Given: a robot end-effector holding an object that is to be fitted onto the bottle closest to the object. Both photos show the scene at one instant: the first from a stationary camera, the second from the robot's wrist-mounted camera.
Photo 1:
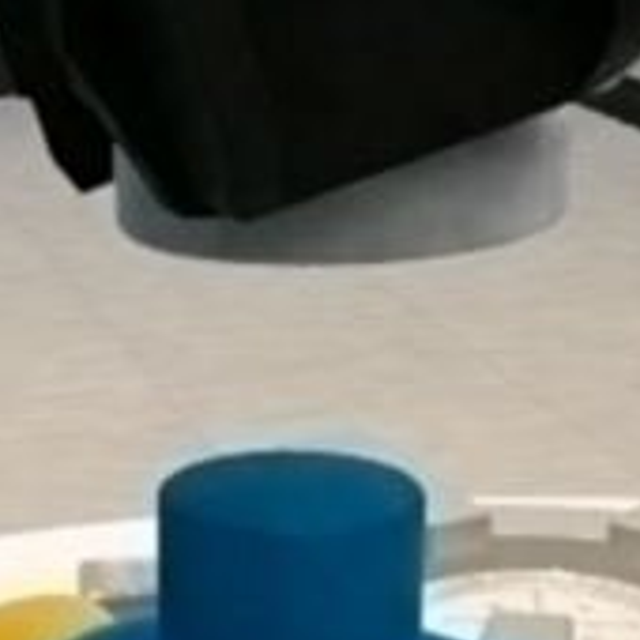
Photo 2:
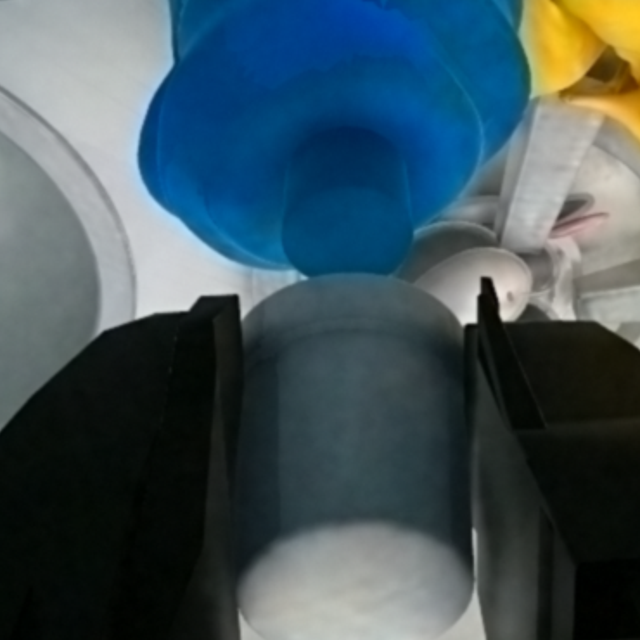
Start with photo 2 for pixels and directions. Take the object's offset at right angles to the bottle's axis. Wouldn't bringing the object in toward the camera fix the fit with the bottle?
Yes
